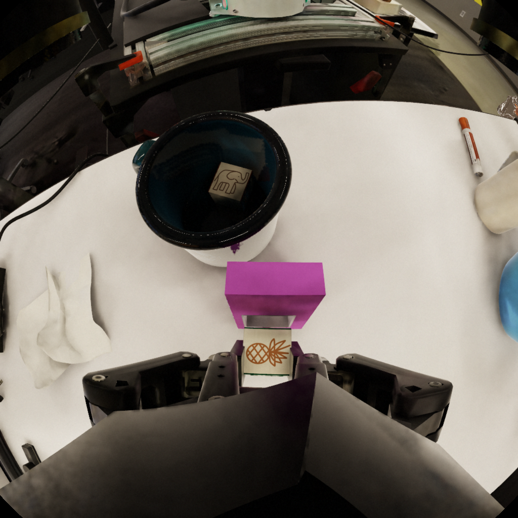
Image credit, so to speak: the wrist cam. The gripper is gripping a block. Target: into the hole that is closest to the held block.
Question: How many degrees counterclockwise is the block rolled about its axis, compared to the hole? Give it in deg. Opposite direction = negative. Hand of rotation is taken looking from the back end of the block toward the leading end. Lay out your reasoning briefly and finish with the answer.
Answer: Across its leading end, its midline runs from (246, 331) to (289, 332)
Matched to the hole, that would run from (246, 331) to (289, 333)
So it's rolled about 2° counterclockwise
Answer: +2

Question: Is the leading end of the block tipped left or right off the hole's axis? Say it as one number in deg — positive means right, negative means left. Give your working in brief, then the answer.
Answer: Leading end at (267, 332)
20 mm back along its center line: (266, 361)
If it were straight, that would be at (267, 361)
The difference has a component of 0.9 px left
At about 1.53 px/mm, that's 0.9 / 1.53 = 0.6 mm
Its back end leans asin(0.6 / 20) = 2° that way, so its leading end points right
Answer: +2

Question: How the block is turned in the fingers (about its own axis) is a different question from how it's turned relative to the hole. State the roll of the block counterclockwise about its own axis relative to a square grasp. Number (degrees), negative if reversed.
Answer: +1

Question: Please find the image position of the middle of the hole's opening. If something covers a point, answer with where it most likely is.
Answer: (268, 322)

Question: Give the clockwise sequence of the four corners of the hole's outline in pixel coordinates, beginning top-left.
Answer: (243, 315), (293, 315), (288, 327), (246, 326)

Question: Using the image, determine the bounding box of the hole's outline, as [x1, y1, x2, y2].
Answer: [243, 315, 293, 327]

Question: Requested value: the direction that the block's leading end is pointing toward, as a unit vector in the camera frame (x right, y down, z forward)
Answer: [0.04, -0.88, 0.48]

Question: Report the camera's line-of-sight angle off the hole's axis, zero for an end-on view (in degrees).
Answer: 76°

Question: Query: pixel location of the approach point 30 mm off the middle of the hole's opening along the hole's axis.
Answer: (267, 362)

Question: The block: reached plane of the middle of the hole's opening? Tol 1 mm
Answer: No

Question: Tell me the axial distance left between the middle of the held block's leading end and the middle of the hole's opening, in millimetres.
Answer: 10.4 mm

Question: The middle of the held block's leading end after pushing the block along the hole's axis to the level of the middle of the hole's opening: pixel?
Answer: (268, 317)
